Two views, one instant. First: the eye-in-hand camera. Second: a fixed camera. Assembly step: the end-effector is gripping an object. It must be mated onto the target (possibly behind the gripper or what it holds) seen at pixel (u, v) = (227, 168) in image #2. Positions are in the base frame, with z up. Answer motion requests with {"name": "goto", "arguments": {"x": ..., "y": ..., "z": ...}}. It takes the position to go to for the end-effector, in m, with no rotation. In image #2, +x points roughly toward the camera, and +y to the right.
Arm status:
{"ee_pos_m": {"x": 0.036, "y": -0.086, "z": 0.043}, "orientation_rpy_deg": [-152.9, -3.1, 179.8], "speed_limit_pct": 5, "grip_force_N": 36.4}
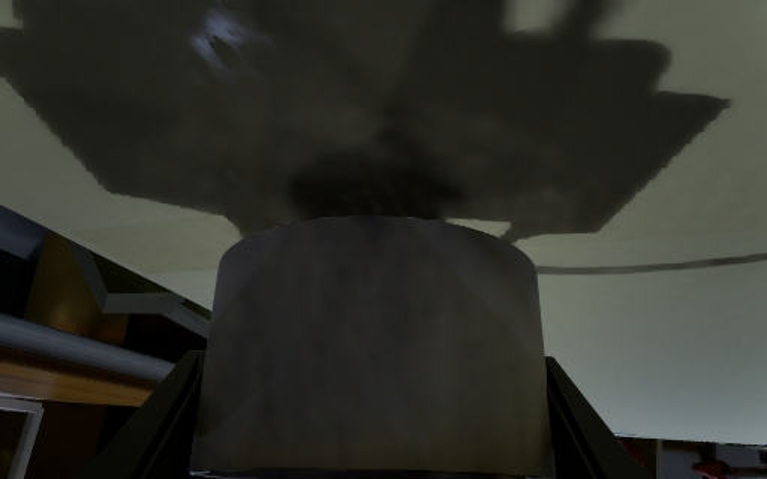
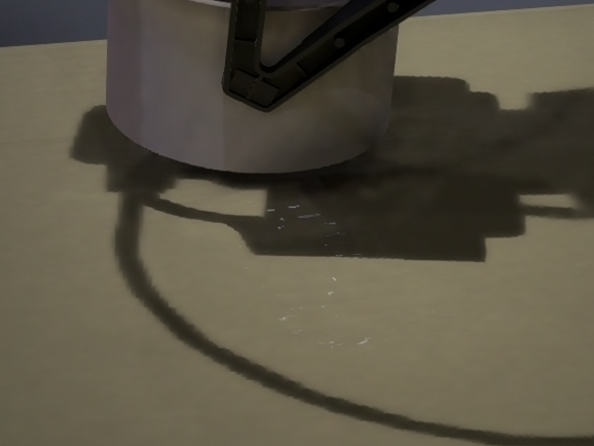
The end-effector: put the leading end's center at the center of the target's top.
{"name": "goto", "arguments": {"x": 0.039, "y": -0.092, "z": 0.025}}
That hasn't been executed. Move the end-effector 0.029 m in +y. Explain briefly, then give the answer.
Now at {"x": 0.036, "y": -0.086, "z": 0.043}
Move by {"x": 0.000, "y": 0.029, "z": 0.000}
x: 0.036 + 0.000 = 0.036
y: -0.086 + 0.029 = -0.057
z: 0.043 + 0.000 = 0.043
So: {"name": "goto", "arguments": {"x": 0.036, "y": -0.057, "z": 0.043}}
